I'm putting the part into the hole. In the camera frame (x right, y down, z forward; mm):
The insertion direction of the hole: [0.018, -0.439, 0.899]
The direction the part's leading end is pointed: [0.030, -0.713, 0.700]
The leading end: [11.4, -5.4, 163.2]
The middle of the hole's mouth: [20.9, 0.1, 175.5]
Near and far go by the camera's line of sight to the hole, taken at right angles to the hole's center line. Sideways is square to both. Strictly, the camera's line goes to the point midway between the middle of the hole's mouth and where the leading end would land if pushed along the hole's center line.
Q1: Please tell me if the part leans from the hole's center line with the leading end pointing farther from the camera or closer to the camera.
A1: Closer
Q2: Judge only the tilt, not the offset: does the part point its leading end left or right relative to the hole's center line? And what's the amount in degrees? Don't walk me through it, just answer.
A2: Right, 4.3°
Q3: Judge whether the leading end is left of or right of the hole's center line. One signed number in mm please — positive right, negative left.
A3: -7.2
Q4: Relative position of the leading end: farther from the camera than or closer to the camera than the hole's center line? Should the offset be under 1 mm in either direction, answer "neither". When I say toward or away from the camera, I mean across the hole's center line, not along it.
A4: Closer
